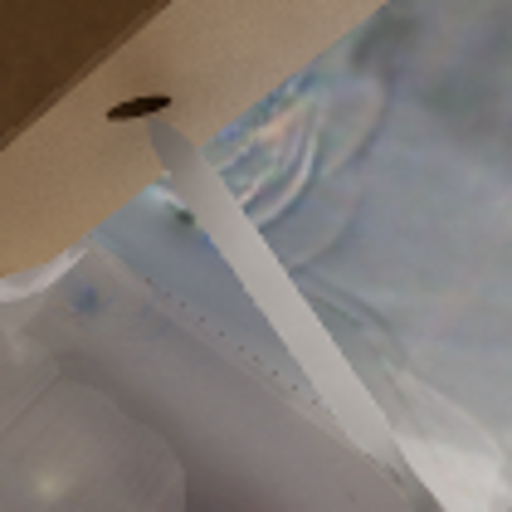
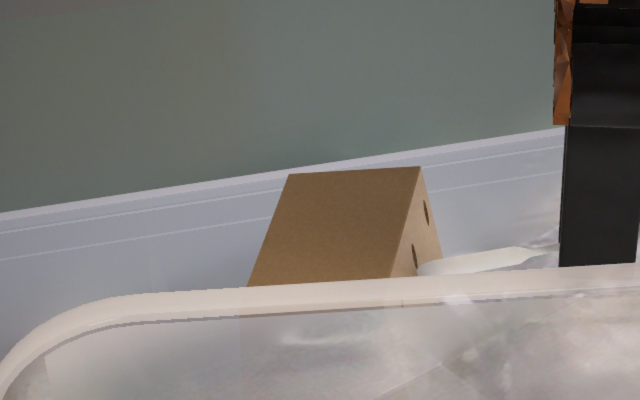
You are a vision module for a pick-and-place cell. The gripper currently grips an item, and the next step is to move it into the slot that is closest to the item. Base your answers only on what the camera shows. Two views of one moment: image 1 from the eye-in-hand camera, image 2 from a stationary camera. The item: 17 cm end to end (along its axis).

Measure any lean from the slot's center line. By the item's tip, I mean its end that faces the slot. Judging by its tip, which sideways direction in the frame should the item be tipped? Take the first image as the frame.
Right
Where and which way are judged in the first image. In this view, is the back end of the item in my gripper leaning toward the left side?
No
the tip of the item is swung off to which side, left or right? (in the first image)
left
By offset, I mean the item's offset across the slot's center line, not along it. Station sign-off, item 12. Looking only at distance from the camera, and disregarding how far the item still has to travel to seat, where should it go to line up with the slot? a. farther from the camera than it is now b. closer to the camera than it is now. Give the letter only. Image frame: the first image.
b
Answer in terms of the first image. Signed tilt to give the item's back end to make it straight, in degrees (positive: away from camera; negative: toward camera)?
+7°
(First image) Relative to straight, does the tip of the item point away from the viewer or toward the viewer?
away
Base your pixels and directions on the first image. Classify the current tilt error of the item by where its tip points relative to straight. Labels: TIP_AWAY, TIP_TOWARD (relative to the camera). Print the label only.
TIP_AWAY
